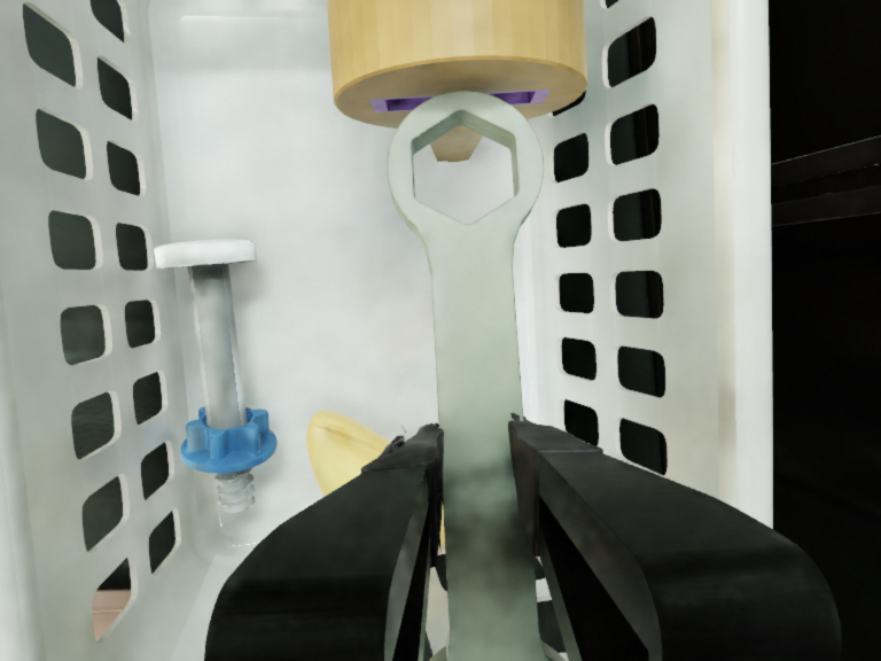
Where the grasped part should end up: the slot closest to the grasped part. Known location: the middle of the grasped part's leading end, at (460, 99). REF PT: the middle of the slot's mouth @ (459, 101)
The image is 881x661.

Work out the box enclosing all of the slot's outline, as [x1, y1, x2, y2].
[384, 91, 536, 111]
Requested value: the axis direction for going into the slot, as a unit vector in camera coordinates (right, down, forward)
[-0.05, -0.99, -0.09]
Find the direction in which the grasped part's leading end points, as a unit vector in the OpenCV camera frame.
[-0.05, -0.99, 0.09]
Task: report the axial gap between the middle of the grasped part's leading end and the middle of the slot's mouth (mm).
2.8 mm
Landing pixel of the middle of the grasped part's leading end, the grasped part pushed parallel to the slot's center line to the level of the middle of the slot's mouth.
(459, 87)
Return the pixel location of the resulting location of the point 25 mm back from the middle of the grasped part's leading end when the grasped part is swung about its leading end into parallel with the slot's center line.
(465, 203)
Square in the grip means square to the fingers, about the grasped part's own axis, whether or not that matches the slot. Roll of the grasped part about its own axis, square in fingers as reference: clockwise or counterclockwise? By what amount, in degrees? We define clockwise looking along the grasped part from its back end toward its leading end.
clockwise, 0.1°
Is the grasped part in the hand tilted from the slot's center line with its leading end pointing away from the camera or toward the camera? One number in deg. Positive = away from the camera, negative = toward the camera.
+10.8
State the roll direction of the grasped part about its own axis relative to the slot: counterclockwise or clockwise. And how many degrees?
clockwise, 0.8°
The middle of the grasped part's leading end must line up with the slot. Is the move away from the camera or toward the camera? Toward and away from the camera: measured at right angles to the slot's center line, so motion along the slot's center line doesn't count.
away
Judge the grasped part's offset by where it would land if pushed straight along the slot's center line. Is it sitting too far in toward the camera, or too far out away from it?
Too far in toward the camera
